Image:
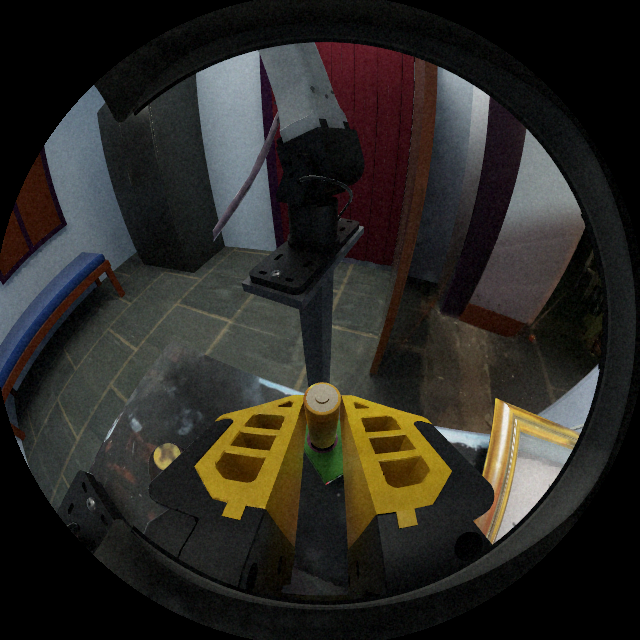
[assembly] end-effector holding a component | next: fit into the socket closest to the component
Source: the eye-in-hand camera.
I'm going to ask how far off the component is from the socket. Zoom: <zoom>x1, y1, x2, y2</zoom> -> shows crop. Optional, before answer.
<zoom>280, 380, 380, 480</zoom>
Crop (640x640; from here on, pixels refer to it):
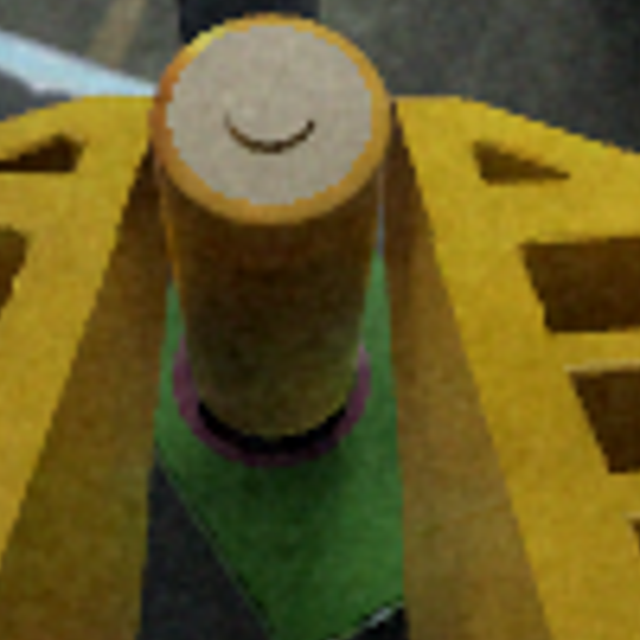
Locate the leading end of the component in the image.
(273, 363)
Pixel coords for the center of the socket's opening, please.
(271, 375)
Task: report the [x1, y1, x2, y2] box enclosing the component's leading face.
[192, 290, 354, 438]
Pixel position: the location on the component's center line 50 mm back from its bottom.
(269, 104)
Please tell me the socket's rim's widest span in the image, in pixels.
170 px
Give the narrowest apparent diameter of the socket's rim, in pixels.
157 px
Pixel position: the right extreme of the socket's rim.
(356, 373)
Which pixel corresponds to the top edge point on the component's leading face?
(273, 289)
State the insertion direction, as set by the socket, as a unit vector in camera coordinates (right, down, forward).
[0.01, 0.69, 0.72]
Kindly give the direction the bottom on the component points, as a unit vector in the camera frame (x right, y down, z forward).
[0.01, 0.73, 0.68]
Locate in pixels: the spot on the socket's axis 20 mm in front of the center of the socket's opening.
(269, 317)
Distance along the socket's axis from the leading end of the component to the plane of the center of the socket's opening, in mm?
Unclear when looking along the axis: roughly 0 to 11 mm. A side view would help.
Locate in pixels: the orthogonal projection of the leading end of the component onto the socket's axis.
(270, 364)
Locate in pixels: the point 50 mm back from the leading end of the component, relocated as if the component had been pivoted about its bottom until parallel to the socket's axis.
(270, 154)
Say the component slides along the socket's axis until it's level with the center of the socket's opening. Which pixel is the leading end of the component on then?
(273, 374)
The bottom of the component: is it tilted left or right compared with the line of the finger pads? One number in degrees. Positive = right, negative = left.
0
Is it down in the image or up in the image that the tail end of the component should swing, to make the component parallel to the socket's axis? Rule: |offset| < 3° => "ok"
down
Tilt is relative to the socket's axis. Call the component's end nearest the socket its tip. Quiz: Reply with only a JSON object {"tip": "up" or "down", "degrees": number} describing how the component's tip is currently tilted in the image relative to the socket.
{"tip": "down", "degrees": 4}
